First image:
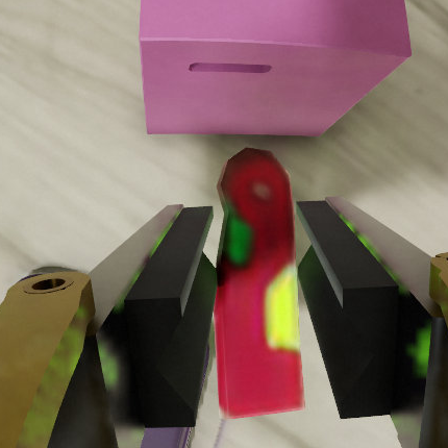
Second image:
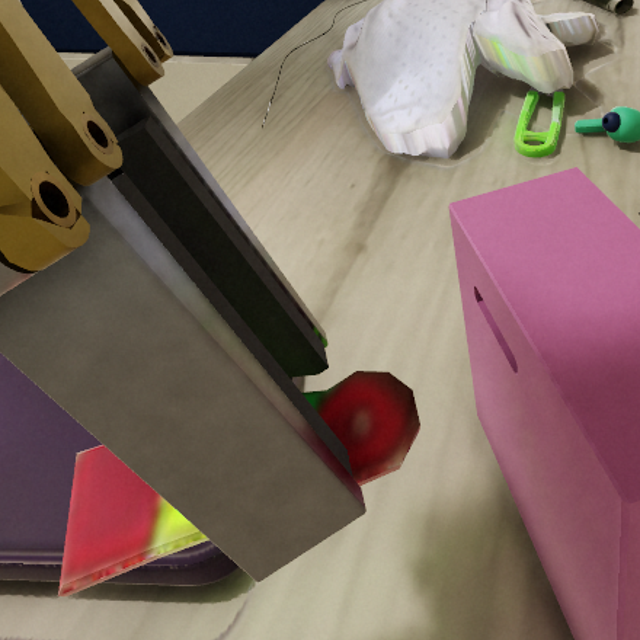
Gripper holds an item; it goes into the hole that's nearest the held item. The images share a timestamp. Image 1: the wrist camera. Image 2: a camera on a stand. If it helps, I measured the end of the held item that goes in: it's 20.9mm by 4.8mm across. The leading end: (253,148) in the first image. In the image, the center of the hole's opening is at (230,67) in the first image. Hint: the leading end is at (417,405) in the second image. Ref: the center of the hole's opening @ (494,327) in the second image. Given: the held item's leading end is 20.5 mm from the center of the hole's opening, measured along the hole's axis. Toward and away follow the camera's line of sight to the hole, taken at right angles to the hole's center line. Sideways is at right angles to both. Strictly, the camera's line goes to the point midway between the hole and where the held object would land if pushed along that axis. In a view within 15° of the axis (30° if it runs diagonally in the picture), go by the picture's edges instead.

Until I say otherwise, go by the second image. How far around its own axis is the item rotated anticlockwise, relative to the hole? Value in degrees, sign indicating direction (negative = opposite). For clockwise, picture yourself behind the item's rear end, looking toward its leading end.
-11

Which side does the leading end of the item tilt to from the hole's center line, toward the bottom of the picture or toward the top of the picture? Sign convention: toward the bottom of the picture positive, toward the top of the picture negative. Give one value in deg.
-1

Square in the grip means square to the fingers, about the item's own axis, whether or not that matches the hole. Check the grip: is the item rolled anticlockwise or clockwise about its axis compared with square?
clockwise
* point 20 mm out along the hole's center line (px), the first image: (231,140)
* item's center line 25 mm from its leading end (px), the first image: (257,241)
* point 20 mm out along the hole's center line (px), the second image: (405,354)
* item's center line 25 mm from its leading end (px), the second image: (300,445)
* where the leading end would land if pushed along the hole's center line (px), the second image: (510,376)
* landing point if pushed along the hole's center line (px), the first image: (251,78)

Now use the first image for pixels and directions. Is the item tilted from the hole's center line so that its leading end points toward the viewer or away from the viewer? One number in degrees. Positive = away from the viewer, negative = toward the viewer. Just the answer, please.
-1

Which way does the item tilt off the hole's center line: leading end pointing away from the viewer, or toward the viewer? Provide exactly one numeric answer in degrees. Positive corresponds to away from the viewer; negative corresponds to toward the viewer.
-1
